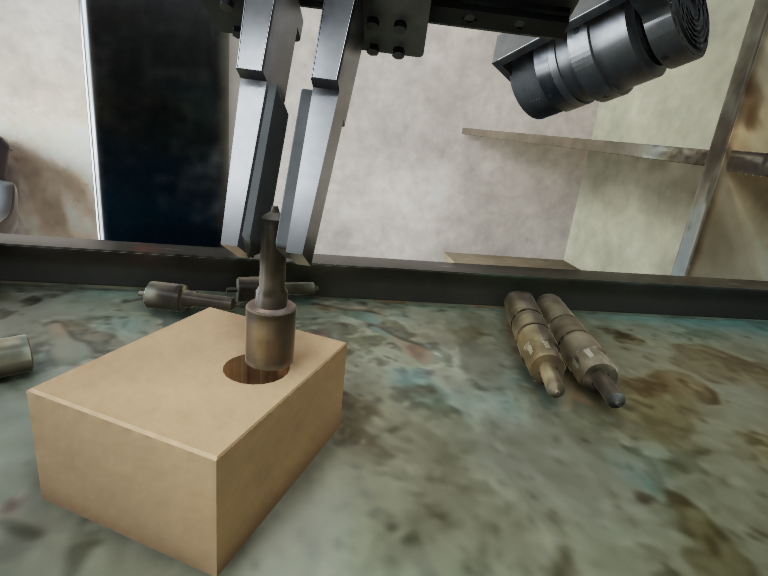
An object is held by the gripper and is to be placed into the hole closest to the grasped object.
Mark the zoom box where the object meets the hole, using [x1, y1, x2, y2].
[120, 170, 370, 420]
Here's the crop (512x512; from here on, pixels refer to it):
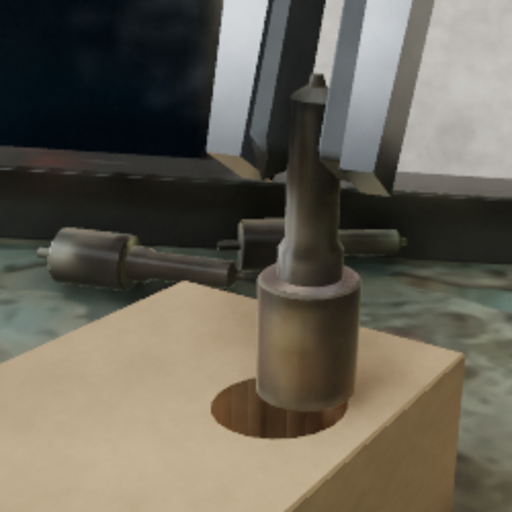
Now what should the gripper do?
Move the object 3.5 mm left and 4.2 mm towards the camera. Then guide it straight in.
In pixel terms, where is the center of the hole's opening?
(280, 405)
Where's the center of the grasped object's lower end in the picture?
(306, 388)
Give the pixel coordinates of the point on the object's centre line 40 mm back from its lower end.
(316, 112)
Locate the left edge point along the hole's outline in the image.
(210, 405)
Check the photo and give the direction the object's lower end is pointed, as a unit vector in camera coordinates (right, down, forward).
[-0.11, 0.94, 0.33]
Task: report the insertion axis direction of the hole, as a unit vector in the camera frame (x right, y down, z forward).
[-0.11, 0.94, 0.32]
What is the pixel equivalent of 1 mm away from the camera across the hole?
3.5
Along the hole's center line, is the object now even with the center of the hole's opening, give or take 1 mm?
Yes
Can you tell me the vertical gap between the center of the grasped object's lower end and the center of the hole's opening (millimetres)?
0.3 mm
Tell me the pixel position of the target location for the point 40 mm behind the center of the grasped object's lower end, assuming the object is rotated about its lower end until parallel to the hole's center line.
(316, 111)
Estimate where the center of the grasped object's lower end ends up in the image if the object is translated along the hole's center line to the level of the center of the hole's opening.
(306, 390)
